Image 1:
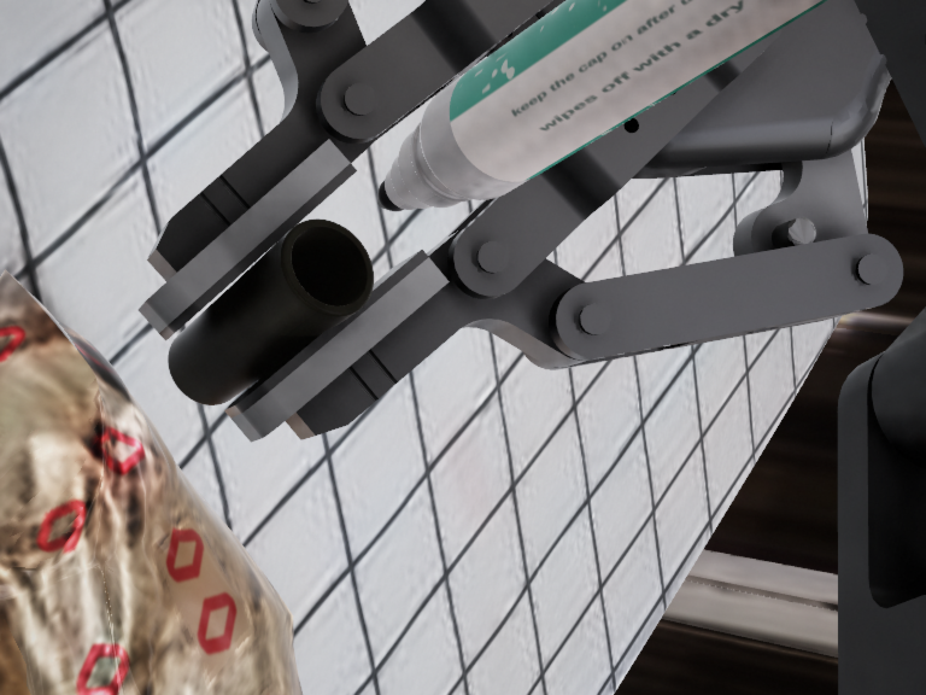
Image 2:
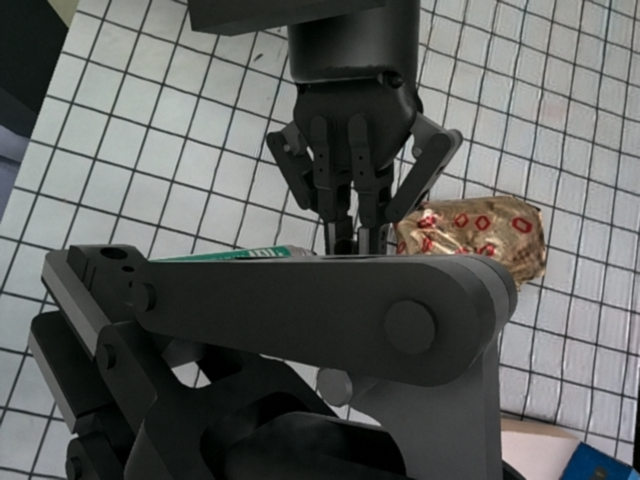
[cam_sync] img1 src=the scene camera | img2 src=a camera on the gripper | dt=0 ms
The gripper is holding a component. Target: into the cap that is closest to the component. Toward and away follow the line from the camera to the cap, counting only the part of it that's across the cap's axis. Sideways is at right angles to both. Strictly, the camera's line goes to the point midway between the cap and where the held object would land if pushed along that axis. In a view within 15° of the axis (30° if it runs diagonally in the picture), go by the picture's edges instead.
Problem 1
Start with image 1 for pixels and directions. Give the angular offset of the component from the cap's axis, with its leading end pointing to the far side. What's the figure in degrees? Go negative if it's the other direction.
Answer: +10
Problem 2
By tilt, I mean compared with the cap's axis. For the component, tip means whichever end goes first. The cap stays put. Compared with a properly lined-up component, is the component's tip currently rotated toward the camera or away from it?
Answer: The tip is rotated 10° away from the camera.
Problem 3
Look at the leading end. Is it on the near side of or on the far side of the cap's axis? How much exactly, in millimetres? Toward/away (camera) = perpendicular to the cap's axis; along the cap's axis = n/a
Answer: Near side, 7.0 mm
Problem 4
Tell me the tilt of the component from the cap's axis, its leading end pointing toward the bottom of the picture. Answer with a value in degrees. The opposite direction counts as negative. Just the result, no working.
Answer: -3
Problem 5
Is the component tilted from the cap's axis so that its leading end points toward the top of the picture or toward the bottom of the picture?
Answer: Up
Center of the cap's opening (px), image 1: [329, 265]
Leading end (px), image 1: [381, 203]
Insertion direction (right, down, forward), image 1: [-0.52, 0.36, 0.77]
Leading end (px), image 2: [316, 254]
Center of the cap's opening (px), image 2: [343, 248]
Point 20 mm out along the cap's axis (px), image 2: [328, 245]
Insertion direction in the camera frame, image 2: [0.52, 0.12, 0.84]
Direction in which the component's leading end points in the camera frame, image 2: [0.51, -0.05, 0.86]
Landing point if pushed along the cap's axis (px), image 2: [338, 258]
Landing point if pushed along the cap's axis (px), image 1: [291, 277]
